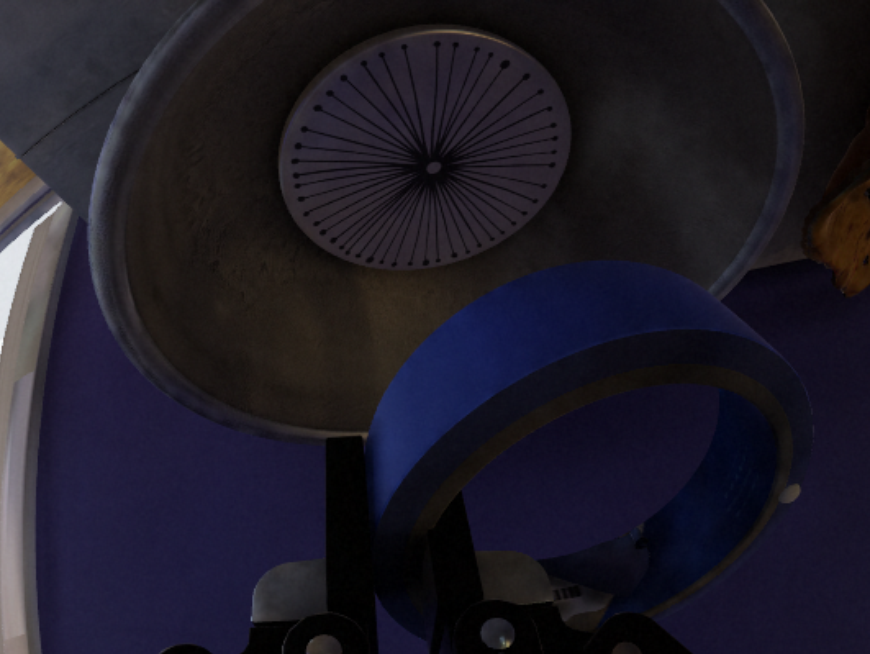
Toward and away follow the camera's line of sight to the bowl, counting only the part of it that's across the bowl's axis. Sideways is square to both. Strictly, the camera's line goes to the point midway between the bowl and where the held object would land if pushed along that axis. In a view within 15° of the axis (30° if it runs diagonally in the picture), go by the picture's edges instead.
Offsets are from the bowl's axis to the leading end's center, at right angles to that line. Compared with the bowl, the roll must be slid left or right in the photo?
Left

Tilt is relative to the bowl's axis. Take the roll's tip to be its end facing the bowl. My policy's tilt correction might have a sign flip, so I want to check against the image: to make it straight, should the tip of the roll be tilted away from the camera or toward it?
The tip should be tilted toward the camera.

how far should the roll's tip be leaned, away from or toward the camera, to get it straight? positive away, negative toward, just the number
-27.1°

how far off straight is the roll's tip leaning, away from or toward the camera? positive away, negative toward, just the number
+27.1°
